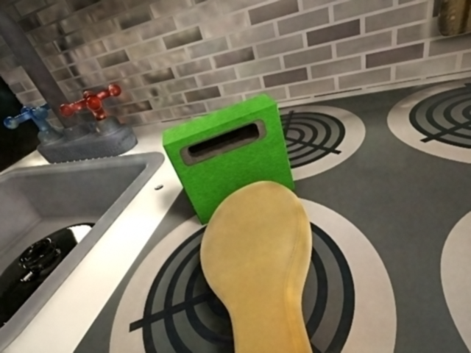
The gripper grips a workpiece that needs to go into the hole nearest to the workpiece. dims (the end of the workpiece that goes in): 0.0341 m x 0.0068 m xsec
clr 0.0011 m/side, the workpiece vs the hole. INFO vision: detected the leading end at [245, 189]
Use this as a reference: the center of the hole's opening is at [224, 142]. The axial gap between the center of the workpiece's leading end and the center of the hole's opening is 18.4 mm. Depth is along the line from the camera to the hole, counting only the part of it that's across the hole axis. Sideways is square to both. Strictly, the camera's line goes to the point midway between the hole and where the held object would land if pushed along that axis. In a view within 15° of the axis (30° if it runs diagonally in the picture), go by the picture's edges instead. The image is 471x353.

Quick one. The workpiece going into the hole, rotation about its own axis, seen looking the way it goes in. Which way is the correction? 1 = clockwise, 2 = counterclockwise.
1

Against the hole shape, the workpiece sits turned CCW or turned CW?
CCW

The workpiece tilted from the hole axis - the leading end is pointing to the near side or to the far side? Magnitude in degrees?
Near side, 1°

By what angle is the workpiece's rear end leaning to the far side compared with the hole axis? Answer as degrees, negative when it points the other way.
1

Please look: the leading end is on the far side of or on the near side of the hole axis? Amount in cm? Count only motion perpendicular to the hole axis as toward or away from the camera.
Far side, 1.79 cm

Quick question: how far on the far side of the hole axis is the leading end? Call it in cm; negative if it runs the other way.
1.79

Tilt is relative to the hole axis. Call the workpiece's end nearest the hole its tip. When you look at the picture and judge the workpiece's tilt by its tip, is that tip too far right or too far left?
The tip is too far right.

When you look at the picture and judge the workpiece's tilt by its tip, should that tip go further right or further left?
The tip should go further left.

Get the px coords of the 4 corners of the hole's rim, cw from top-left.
[185, 148], [256, 121], [260, 137], [192, 163]

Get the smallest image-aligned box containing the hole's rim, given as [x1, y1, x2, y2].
[185, 121, 260, 163]

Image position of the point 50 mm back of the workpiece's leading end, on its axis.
[261, 284]

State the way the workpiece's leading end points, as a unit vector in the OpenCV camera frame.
[-0.07, -0.56, 0.82]

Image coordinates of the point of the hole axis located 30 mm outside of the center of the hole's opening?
[238, 171]

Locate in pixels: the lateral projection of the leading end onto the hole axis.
[232, 159]

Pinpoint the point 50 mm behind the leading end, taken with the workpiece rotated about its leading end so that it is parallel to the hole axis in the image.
[286, 273]

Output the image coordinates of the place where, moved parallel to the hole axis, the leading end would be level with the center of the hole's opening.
[236, 171]
